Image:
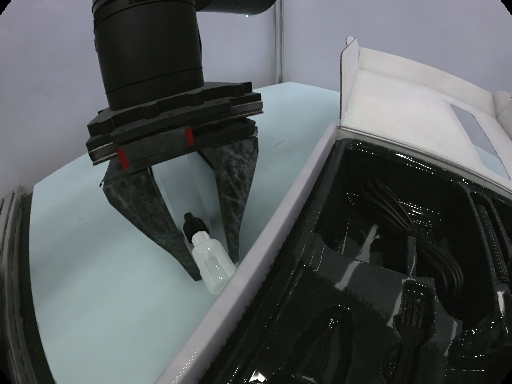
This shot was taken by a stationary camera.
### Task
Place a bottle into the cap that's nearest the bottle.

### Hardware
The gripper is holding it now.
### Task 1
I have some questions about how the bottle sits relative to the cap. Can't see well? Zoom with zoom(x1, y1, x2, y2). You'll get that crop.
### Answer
zoom(160, 200, 260, 300)
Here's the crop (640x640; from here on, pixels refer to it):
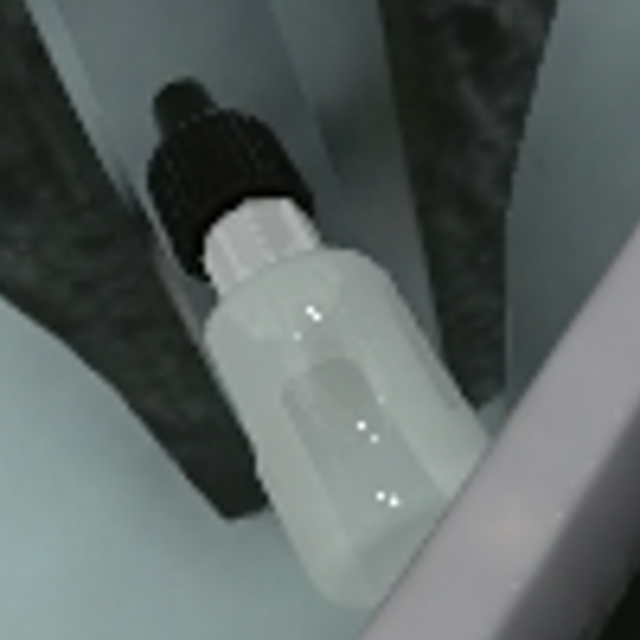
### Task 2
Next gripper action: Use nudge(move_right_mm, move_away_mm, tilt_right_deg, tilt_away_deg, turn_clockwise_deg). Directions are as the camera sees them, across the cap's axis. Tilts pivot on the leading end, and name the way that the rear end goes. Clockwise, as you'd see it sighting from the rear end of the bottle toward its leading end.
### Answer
nudge(-0.4, -0.4, 1, -1, 0)
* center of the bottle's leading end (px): (256, 240)
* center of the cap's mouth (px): (249, 235)
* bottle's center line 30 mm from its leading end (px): (373, 459)
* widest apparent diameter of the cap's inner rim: 128 px
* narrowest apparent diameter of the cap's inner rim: 85 px
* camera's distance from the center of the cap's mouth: 14.7 cm
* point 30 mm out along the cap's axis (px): (370, 449)
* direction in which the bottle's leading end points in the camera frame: [-0.52, -0.55, 0.66]
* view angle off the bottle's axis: 50°
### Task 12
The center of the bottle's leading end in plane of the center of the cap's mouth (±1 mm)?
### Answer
yes
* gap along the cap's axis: 1 mm
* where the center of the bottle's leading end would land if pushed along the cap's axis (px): (253, 235)
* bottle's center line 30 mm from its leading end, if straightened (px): (378, 455)
